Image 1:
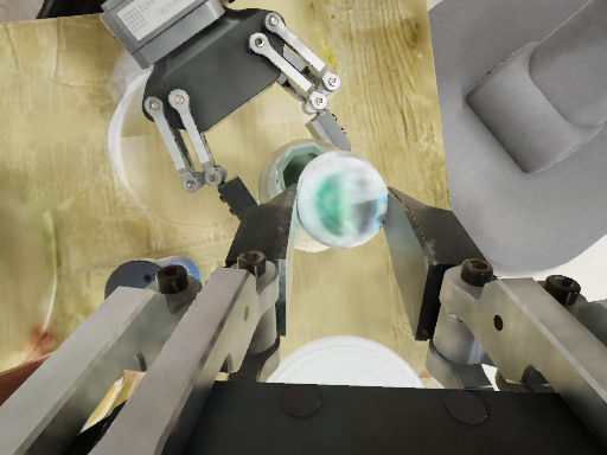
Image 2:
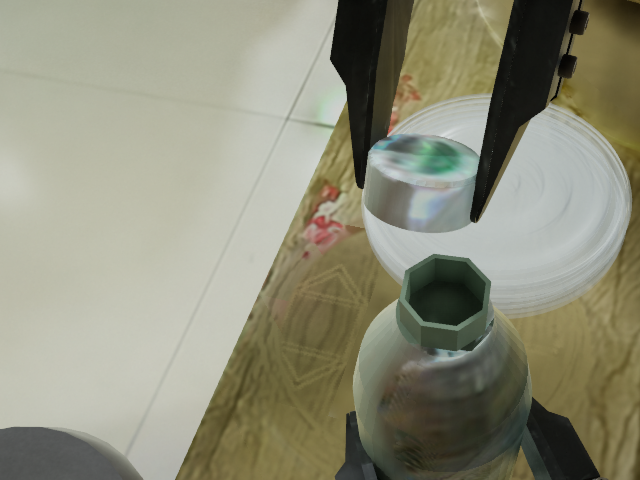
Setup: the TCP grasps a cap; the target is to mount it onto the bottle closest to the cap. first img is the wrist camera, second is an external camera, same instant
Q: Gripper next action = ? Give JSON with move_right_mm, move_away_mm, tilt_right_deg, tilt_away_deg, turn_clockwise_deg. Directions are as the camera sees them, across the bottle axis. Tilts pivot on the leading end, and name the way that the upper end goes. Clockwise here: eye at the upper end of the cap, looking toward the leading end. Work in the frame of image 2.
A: {"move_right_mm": 7.2, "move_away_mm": -14.5, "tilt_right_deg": -8, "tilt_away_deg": -23, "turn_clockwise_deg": 0}
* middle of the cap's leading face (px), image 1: x=339, y=193
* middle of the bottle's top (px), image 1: x=307, y=172
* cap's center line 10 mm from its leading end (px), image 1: x=341, y=201
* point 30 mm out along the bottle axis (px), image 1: x=306, y=153
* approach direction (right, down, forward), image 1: [0.02, 0.06, 1.00]
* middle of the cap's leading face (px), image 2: x=419, y=205
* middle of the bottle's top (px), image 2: x=445, y=290
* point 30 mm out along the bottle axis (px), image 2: x=447, y=222
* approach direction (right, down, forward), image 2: [0.10, 0.60, 0.79]
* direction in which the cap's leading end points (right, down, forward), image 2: [-0.08, 0.85, 0.51]
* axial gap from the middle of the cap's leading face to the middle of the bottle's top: 0.0185 m
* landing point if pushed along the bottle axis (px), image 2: x=419, y=247
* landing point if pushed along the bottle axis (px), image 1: x=336, y=200
